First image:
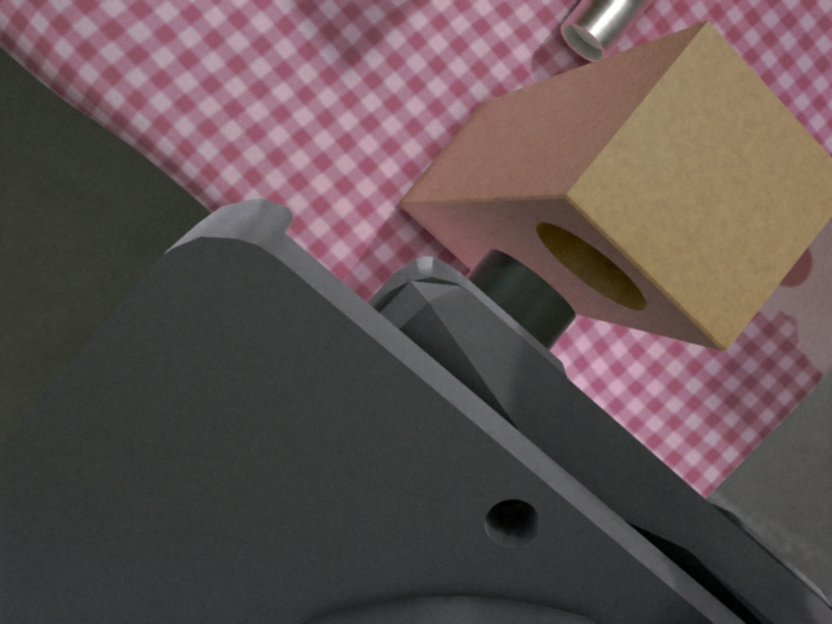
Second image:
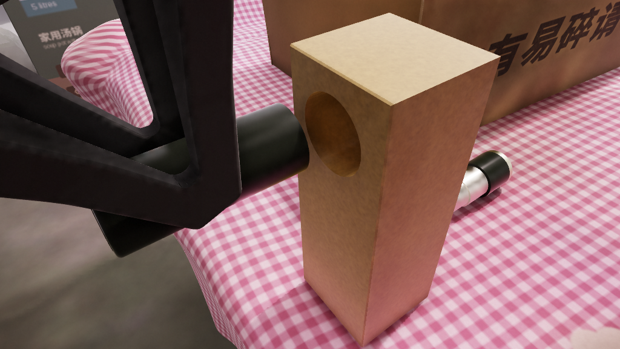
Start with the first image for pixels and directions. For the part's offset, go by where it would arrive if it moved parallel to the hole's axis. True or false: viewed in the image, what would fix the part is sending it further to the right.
True
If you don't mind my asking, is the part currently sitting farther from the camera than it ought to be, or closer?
closer
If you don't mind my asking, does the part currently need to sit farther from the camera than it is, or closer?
farther
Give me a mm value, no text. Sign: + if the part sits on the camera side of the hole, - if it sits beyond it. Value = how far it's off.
2.1
